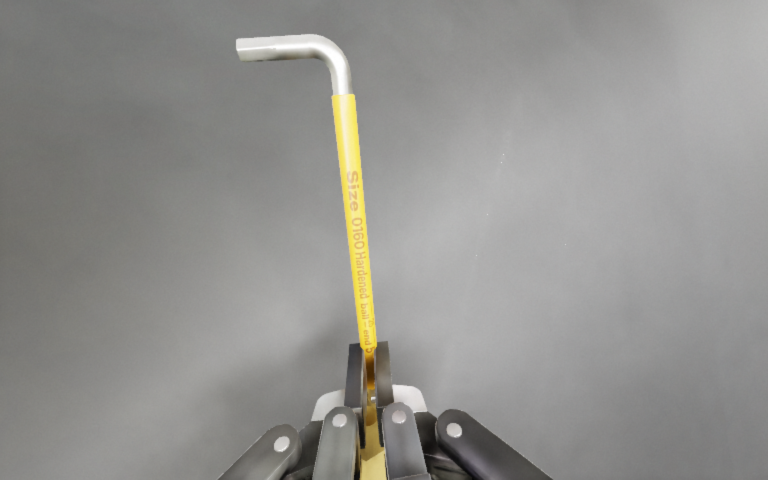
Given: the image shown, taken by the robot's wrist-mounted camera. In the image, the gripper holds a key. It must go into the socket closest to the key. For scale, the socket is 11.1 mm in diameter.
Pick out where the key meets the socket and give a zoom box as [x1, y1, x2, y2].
[310, 340, 410, 440]
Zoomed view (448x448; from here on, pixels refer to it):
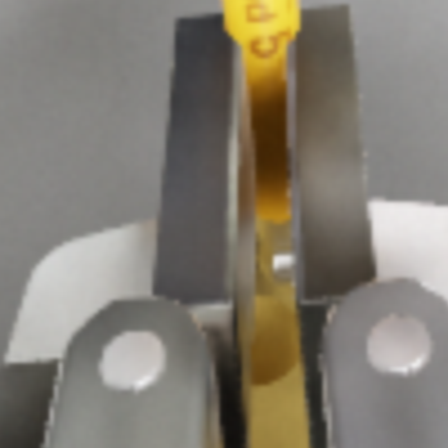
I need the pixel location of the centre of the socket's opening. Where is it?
(253, 339)
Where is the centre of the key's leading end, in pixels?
(287, 268)
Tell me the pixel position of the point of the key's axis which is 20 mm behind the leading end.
(273, 135)
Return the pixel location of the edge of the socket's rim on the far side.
(254, 295)
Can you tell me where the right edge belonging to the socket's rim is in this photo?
(304, 337)
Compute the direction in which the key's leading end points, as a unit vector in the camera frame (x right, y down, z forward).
[0.06, 0.92, 0.39]
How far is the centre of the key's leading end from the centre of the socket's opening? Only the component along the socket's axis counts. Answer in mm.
1.2 mm
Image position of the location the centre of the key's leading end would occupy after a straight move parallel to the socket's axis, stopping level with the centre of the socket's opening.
(287, 276)
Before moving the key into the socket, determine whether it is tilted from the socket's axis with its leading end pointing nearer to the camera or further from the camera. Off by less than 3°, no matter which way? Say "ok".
ok
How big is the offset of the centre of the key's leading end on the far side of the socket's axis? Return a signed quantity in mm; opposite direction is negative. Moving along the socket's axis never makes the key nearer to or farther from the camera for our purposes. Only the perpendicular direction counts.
7.9
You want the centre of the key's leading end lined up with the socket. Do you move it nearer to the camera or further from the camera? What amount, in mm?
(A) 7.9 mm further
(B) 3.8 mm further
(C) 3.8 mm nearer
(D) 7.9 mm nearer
D
